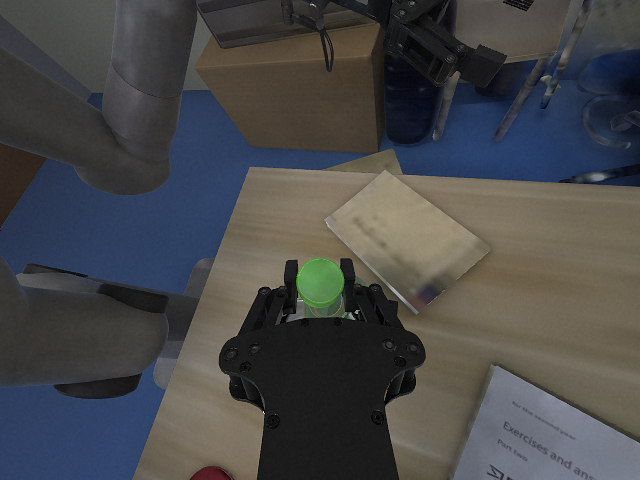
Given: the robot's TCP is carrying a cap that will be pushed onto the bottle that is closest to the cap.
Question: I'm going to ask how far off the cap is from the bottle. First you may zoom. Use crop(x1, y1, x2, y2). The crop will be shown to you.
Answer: crop(270, 230, 380, 340)
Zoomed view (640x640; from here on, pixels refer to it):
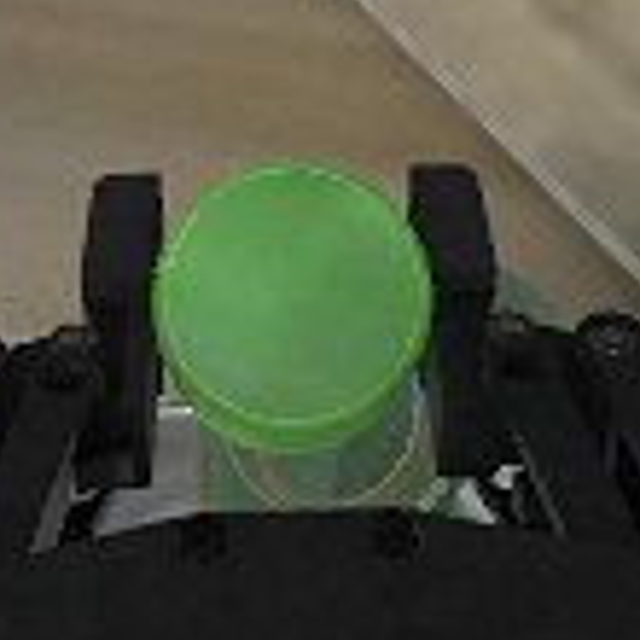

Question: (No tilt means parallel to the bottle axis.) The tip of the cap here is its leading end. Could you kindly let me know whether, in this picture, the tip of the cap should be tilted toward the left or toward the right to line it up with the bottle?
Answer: The tip should be tilted toward the right.

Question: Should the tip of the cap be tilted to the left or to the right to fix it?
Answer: The tip should be tilted to the right.

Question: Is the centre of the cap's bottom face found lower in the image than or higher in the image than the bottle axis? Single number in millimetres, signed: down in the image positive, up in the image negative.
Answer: -9.2

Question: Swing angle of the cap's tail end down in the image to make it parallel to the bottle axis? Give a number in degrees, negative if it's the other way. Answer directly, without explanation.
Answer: -1
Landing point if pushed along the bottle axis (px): (299, 328)
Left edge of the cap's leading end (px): (158, 321)
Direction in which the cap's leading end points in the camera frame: [0.00, 0.35, 0.94]
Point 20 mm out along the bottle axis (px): (278, 379)
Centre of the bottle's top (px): (323, 407)
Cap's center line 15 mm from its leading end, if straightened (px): (253, 293)

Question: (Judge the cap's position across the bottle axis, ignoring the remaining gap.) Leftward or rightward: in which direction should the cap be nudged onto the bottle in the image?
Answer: Rightward
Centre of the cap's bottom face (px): (289, 321)
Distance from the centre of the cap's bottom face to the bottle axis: 9.7 mm
